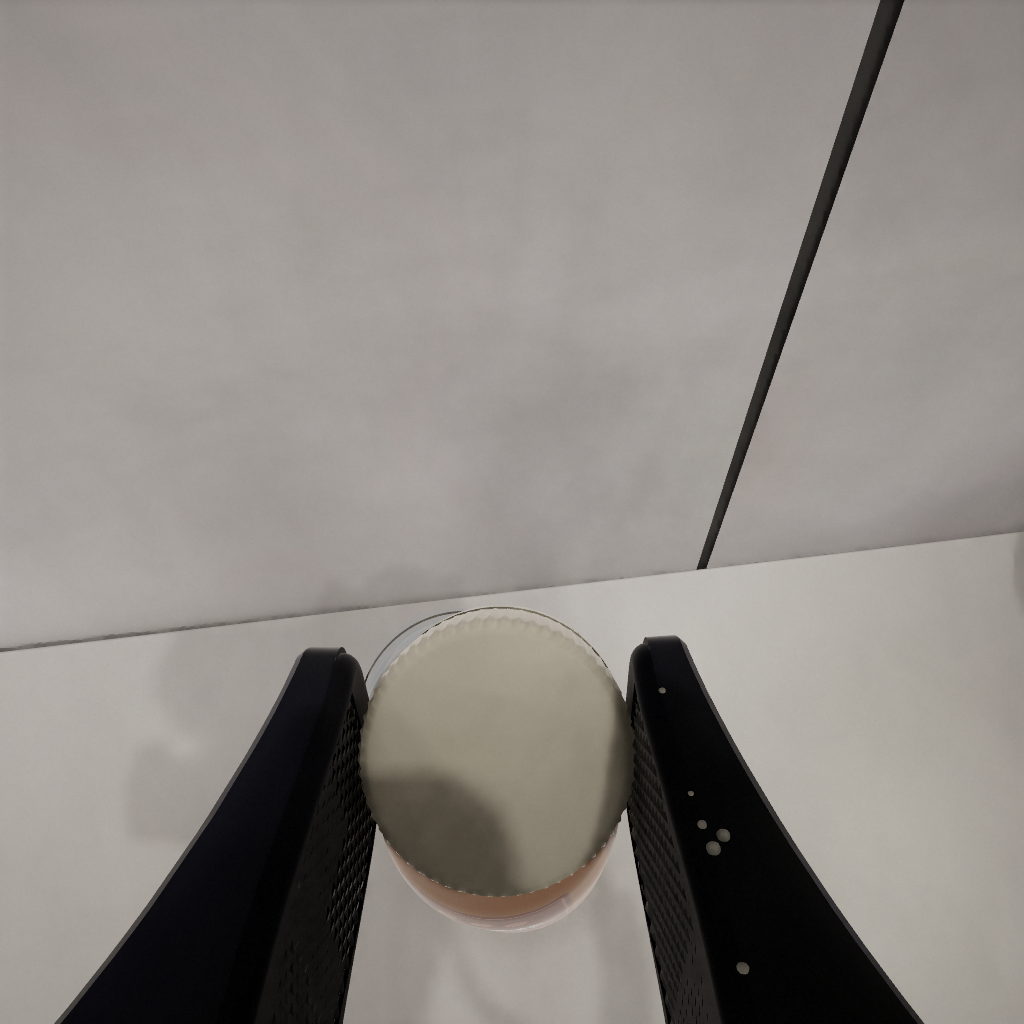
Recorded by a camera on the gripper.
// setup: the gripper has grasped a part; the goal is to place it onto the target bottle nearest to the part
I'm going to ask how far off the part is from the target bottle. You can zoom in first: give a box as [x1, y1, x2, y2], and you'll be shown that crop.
[230, 480, 730, 980]
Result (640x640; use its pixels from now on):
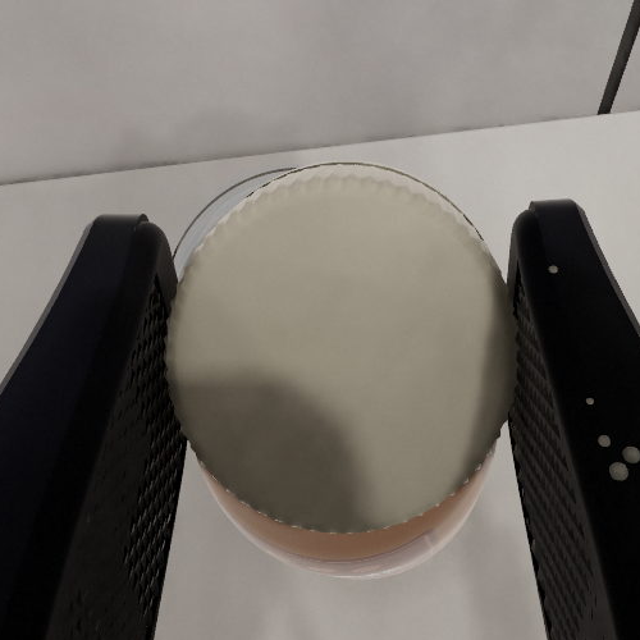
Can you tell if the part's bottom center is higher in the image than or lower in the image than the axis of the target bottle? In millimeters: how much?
8 mm lower
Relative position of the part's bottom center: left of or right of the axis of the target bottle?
right
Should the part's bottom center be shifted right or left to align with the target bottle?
left
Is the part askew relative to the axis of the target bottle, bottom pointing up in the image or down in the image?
up
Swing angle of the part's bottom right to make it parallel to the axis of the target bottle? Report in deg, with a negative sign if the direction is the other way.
2
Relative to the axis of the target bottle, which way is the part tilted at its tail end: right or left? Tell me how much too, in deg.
2° right
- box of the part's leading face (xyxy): [190, 159, 504, 476]
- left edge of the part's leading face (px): [190, 320]
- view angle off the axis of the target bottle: 17°
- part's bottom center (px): [347, 317]
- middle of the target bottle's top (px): [283, 268]
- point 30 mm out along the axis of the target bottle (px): [241, 174]
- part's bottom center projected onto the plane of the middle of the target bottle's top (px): [353, 337]
